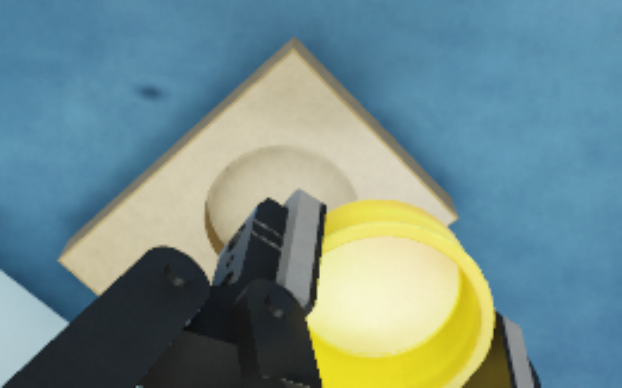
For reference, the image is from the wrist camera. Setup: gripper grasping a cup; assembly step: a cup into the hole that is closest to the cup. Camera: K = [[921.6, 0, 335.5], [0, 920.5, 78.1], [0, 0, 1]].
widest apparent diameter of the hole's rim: 157 px
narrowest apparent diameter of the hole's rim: 141 px
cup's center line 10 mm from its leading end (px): [379, 303]
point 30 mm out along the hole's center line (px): [277, 268]
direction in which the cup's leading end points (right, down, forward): [-0.02, -0.30, 0.95]
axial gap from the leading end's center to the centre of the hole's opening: 63 mm
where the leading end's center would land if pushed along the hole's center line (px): [363, 171]
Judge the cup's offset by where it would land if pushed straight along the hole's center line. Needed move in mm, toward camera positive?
-15 mm
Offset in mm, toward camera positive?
15 mm
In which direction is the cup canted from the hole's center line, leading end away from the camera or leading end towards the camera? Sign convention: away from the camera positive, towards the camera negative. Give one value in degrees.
0
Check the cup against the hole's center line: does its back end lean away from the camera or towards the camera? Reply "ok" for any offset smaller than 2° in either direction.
ok
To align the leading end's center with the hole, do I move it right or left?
left
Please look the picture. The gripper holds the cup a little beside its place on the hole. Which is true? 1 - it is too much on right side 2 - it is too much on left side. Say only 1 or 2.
1
